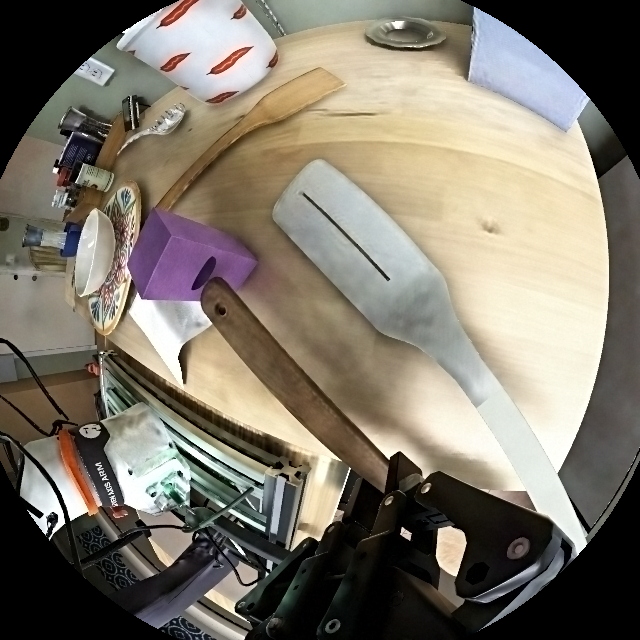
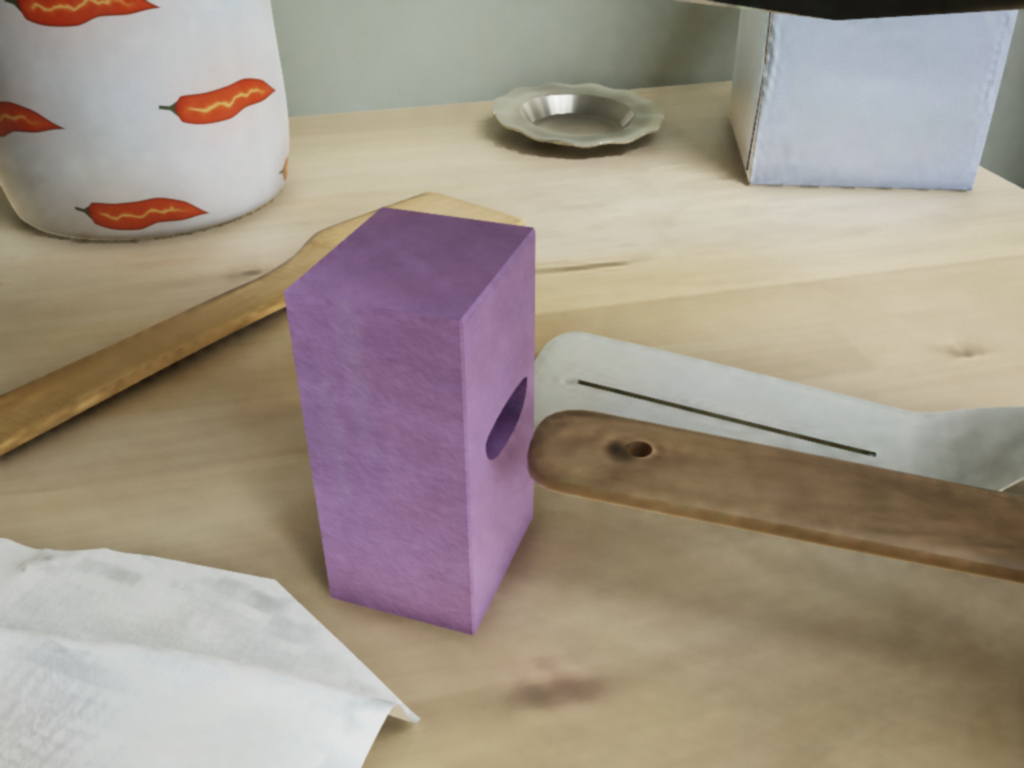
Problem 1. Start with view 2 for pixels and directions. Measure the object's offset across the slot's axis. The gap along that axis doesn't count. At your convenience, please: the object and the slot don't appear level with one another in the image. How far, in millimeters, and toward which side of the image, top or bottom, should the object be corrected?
Toward the top, 5 mm
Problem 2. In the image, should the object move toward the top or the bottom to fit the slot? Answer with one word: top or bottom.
top
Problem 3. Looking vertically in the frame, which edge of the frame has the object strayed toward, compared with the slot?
The bottom edge
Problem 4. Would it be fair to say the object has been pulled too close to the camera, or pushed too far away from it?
pulled
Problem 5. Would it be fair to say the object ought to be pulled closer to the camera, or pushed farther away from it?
pushed
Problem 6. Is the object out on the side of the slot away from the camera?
No
